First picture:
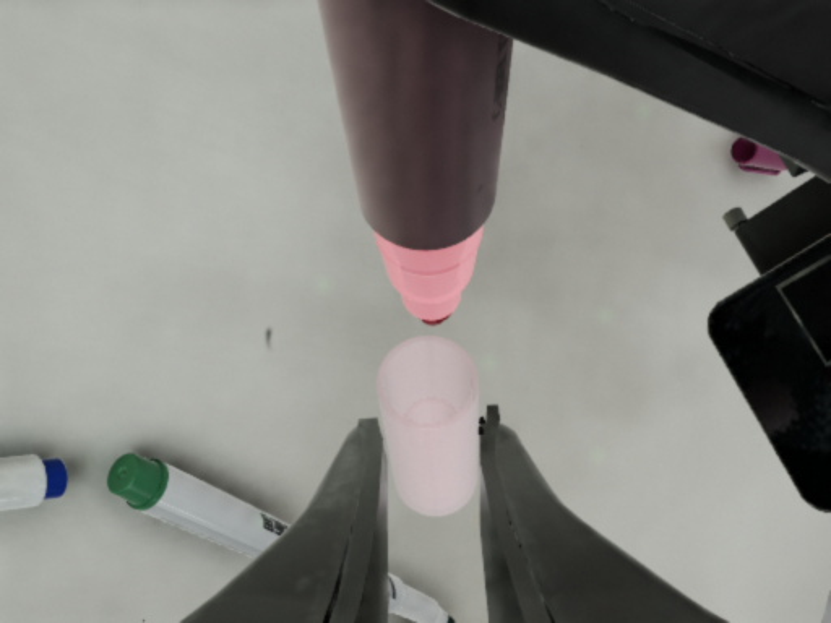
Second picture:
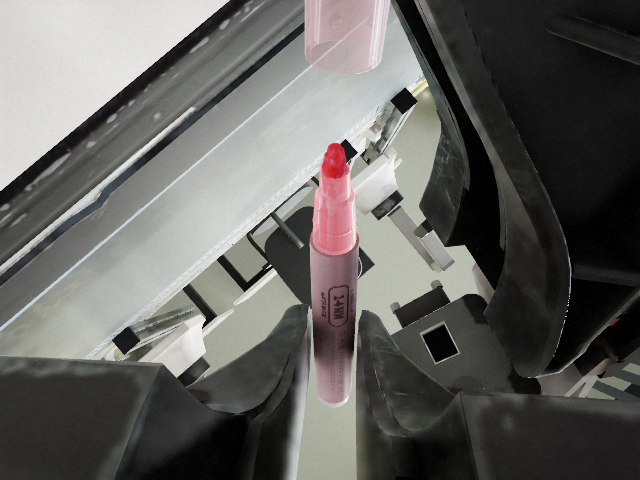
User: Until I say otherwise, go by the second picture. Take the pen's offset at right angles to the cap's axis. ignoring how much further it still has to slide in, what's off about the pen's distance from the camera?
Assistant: it's too close

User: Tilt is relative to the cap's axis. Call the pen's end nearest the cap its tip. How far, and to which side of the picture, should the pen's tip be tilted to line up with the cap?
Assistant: 3° to the right
